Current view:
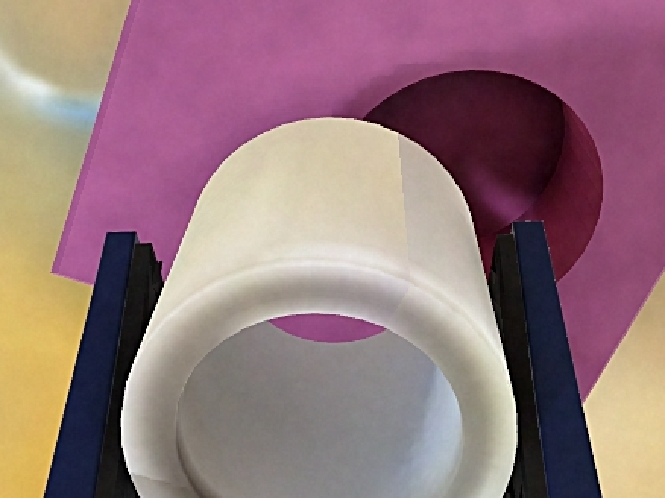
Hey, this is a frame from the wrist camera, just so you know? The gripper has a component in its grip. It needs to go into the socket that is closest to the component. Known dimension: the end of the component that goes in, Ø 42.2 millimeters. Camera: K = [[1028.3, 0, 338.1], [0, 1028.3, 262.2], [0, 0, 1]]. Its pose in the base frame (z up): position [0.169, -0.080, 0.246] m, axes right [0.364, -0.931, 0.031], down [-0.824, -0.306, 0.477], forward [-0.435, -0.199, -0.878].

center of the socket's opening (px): [465, 203]
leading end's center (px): [332, 252]
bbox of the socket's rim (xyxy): [327, 70, 602, 320]
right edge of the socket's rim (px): [603, 176]
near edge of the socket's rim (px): [444, 72]
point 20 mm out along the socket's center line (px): [483, 260]
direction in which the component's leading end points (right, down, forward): [0.02, -0.43, 0.90]
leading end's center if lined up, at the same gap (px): [484, 261]
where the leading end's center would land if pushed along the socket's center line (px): [329, 195]
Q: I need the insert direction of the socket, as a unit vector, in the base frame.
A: [0.00, 0.00, -1.00]
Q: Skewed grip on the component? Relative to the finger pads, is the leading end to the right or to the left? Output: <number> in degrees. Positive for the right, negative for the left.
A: 0.2
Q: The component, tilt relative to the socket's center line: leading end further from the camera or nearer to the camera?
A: further
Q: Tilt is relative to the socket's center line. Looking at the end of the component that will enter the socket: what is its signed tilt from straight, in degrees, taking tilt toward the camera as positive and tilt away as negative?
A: -3.5°
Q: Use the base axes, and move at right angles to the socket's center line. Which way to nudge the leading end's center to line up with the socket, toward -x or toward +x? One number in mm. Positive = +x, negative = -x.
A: 7
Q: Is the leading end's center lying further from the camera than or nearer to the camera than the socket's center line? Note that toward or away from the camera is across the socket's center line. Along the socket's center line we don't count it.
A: nearer
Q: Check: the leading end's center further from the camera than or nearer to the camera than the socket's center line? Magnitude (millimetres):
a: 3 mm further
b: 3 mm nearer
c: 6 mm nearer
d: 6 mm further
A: c
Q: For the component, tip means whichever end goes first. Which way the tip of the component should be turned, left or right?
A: It should be turned to the left.
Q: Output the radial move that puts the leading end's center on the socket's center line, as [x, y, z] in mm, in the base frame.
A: [6.5, -21.8, 0.0]
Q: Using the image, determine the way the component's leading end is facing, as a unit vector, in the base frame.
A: [-0.03, -0.07, -1.00]
